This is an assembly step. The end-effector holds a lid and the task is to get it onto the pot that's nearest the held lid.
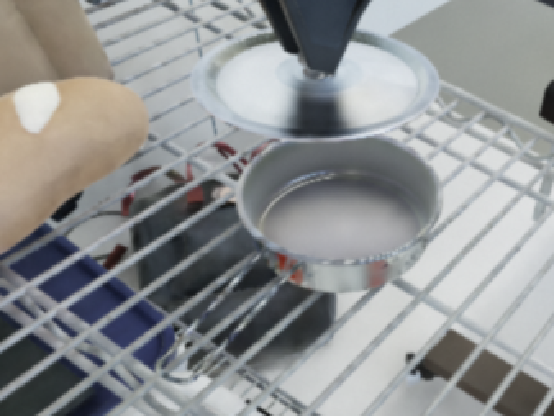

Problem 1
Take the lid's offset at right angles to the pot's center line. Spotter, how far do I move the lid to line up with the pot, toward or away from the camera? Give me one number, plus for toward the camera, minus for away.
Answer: -3 mm
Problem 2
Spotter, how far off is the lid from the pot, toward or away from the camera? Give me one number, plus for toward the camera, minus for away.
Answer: +3 mm
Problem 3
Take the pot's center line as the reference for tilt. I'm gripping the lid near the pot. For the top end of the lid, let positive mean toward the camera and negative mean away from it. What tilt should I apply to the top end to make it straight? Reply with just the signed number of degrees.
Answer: 5.7
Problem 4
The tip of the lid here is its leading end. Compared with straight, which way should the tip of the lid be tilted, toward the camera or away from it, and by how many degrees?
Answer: Away from the camera, 5.7°
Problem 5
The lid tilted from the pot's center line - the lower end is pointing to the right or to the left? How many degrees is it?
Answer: Right, 0.9°
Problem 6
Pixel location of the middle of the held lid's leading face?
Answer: [320, 82]
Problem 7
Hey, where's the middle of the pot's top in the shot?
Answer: [343, 188]
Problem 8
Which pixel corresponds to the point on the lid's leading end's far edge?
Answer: [320, 38]
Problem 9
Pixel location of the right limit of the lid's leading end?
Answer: [422, 83]
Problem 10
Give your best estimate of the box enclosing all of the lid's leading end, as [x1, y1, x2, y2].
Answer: [210, 38, 422, 137]
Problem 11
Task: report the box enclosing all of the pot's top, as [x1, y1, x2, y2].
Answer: [235, 127, 443, 263]
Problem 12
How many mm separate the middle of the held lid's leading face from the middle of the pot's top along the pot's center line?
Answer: 63 mm
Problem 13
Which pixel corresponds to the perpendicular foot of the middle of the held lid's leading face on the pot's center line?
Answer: [340, 78]
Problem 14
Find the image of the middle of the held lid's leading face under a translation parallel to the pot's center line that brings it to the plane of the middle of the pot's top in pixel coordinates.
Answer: [326, 193]
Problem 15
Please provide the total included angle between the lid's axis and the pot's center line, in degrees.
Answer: 5.8°
